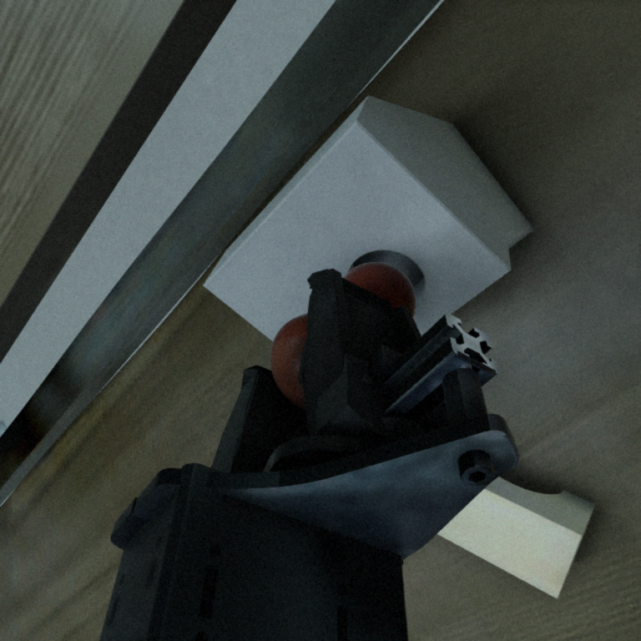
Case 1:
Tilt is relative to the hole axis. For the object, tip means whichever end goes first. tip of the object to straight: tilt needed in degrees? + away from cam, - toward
-4°
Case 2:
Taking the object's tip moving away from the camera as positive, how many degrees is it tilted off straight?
4°
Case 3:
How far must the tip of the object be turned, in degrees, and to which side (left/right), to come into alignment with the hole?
15 degrees, left
